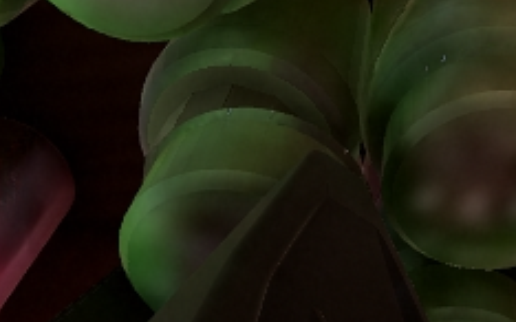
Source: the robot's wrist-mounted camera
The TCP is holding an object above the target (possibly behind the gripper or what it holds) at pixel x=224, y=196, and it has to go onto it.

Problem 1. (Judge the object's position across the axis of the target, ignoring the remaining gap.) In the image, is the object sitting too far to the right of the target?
Yes
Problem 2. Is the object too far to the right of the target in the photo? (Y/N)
Y
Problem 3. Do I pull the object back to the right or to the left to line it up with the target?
left
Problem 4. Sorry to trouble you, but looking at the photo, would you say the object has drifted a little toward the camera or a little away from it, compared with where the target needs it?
toward
